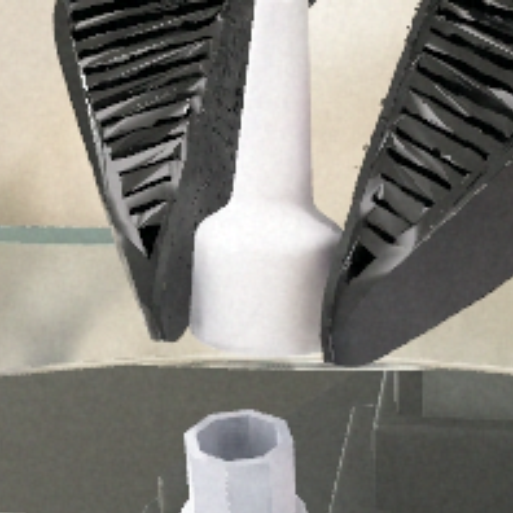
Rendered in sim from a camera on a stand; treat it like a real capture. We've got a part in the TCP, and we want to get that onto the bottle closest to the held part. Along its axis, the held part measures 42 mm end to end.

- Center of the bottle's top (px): (238, 437)
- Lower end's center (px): (265, 338)
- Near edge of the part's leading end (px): (269, 360)
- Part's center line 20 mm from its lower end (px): (273, 180)
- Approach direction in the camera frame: [0.07, 0.86, 0.50]
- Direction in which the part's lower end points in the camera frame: [-0.03, 0.95, 0.32]
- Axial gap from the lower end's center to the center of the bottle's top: 1.5 cm
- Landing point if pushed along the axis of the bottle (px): (270, 441)
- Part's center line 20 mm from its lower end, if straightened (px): (258, 190)
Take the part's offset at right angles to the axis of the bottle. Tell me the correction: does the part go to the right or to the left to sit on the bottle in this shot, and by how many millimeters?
To the left, 4 millimeters
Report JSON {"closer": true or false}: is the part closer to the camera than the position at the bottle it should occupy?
{"closer": true}
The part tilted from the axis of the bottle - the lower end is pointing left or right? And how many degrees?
5.5° left
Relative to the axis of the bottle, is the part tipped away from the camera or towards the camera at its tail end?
Away
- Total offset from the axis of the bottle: 0.4 cm
